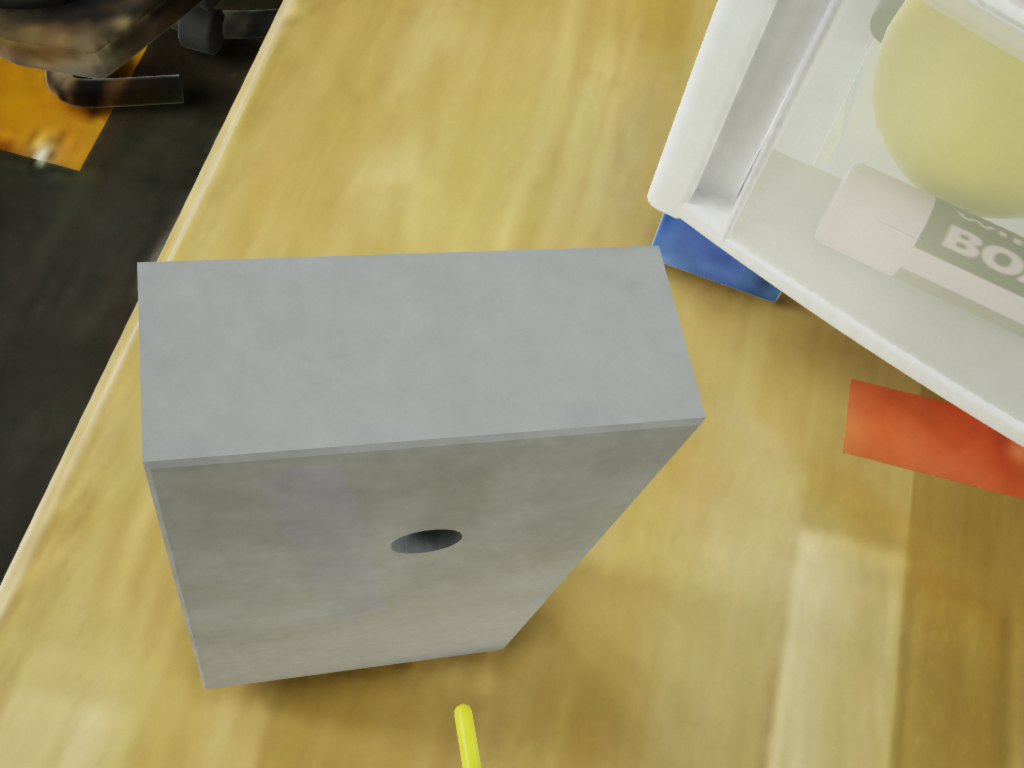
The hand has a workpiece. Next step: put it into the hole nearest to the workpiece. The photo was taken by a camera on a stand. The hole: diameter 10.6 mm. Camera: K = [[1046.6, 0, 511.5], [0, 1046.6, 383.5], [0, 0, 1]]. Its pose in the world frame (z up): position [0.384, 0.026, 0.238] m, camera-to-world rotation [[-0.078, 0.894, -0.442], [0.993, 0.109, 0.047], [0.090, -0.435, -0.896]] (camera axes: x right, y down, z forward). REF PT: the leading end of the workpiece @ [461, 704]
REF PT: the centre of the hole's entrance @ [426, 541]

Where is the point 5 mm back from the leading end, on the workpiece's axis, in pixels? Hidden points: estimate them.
[467, 740]
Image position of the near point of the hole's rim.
[424, 530]
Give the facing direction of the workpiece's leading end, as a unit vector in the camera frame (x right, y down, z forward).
[-0.19, -0.90, 0.40]
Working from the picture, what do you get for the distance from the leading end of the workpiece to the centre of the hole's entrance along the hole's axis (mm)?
22.8 mm
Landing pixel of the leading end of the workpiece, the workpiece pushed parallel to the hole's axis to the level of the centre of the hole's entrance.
[438, 548]
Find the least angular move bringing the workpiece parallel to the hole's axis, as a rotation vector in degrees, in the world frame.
[0, -1, -1]
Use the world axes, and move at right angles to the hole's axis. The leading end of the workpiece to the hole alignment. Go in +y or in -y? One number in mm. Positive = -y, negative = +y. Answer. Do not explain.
+1.8
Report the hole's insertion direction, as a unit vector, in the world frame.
[-0.97, -0.25, 0.00]
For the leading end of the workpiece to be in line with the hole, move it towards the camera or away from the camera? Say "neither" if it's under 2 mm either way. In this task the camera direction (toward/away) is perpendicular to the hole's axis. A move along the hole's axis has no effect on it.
towards
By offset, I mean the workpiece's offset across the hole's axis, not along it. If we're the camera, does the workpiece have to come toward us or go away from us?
toward us
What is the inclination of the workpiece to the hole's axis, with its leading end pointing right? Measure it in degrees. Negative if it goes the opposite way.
-1
